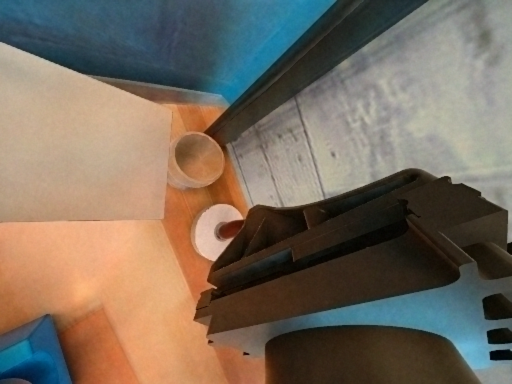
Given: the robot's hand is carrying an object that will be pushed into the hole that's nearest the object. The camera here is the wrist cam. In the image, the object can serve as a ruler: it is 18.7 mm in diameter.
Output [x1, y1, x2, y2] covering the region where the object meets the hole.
[160, 190, 260, 290]
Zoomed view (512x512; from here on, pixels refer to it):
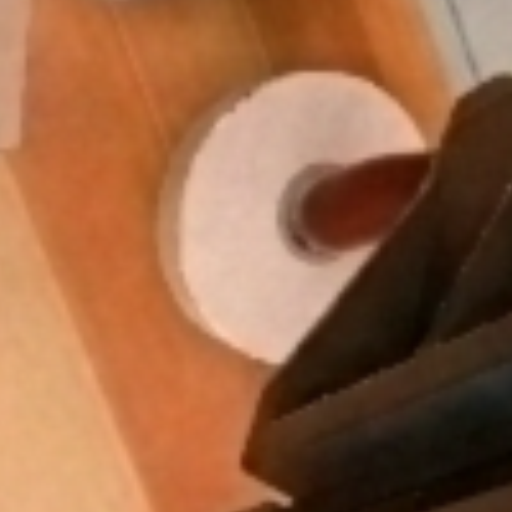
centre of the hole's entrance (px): [323, 212]
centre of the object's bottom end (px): [323, 216]
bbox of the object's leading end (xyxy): [293, 180, 351, 252]
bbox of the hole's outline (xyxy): [285, 171, 359, 255]
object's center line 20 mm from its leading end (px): [378, 199]
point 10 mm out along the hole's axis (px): [344, 215]

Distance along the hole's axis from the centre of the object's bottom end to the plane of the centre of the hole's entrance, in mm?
Unclear at this size: roughly 0 to 19 mm. A closer look would settle it.
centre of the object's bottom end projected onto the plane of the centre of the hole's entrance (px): [315, 214]
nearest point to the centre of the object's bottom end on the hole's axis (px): [331, 213]

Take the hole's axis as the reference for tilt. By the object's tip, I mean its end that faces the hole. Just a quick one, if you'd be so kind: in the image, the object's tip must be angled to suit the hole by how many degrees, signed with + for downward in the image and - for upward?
-15°

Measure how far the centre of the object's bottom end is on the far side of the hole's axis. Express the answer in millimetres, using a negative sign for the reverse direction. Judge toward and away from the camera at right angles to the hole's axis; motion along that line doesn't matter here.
-2.0

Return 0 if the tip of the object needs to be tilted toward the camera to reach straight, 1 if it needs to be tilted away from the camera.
1

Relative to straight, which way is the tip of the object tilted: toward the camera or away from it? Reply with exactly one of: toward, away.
toward
